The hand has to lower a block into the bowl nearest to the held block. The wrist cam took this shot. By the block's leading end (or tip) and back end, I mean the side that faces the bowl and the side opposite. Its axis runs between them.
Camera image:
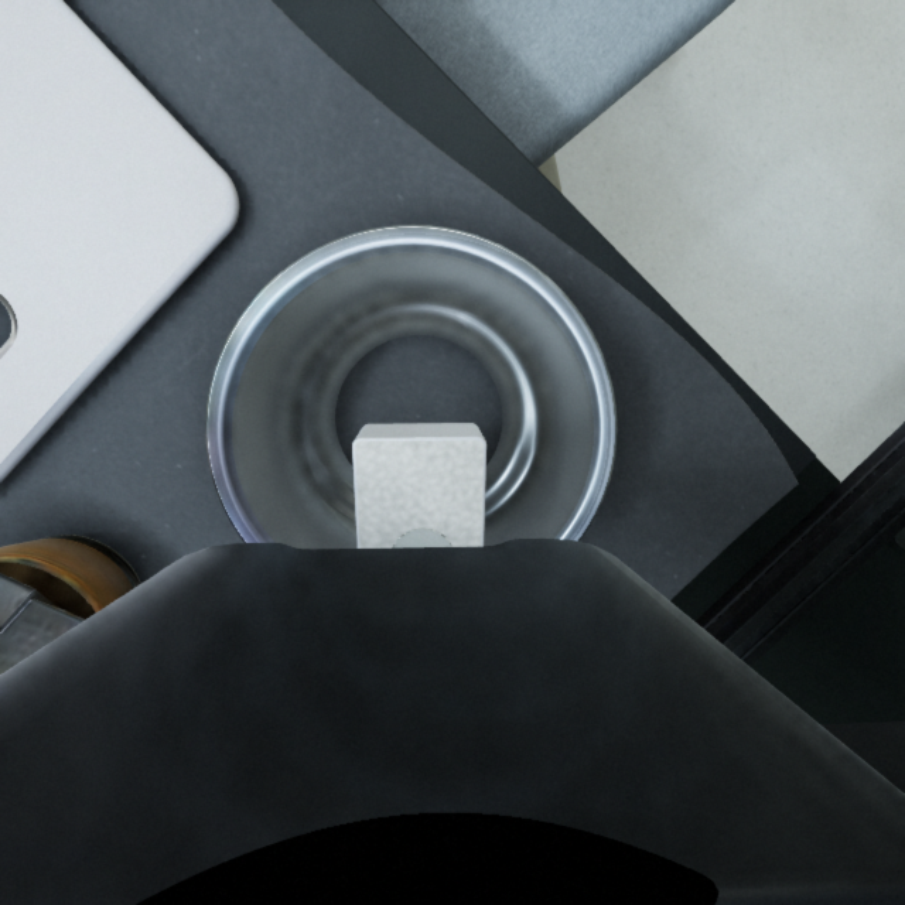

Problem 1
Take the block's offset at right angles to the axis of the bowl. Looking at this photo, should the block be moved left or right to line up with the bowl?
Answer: It should be moved left.
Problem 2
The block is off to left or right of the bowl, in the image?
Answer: Right
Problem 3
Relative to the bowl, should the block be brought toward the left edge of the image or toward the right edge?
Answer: It should be brought toward the left edge.
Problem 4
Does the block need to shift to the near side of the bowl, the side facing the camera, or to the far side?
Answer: near
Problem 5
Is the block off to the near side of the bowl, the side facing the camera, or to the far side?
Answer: far
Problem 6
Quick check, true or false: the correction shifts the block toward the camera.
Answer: True
